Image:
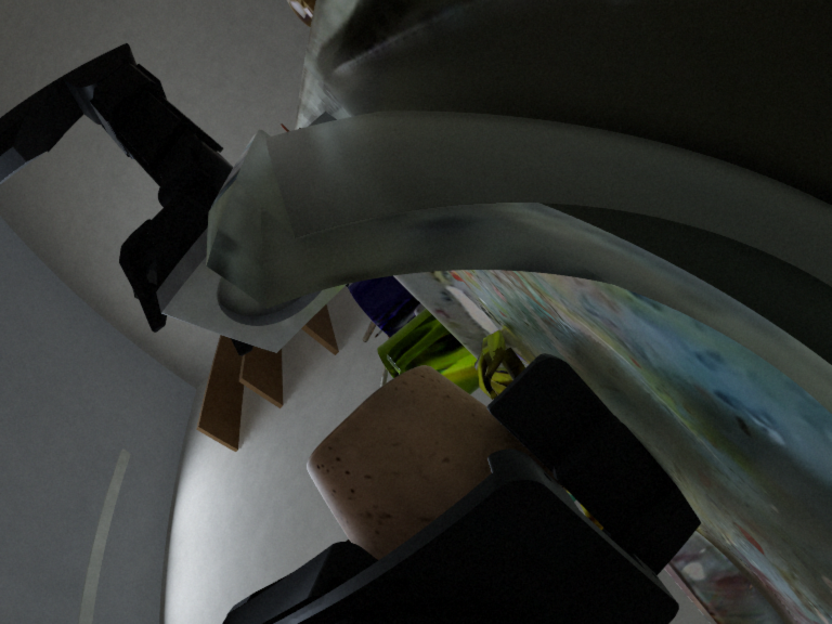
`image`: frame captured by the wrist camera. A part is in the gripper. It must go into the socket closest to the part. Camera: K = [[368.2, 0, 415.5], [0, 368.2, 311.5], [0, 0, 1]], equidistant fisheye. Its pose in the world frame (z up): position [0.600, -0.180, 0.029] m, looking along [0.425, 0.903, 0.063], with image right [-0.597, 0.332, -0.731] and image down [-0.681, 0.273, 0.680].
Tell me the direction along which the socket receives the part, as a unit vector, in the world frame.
[1.00, 0.00, 0.00]
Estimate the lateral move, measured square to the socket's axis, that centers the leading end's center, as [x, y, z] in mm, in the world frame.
[0.0, 16.5, 7.3]
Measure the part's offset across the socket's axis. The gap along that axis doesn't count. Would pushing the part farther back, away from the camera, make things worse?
No
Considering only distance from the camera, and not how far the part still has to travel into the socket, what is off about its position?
It is too close to the camera
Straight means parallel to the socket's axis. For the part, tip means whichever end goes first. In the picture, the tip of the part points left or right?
left
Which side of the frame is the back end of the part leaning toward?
Right
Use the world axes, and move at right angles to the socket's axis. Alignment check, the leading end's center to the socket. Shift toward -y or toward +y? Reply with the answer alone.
+y
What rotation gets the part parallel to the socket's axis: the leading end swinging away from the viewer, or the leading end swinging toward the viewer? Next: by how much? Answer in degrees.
6 degrees away
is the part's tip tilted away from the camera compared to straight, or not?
no
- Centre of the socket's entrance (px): (278, 280)
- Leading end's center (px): (370, 417)
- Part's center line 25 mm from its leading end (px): (405, 456)
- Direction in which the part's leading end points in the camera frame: [-0.68, -0.67, 0.31]
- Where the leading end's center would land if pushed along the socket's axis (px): (270, 264)
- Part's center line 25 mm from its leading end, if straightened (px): (400, 459)
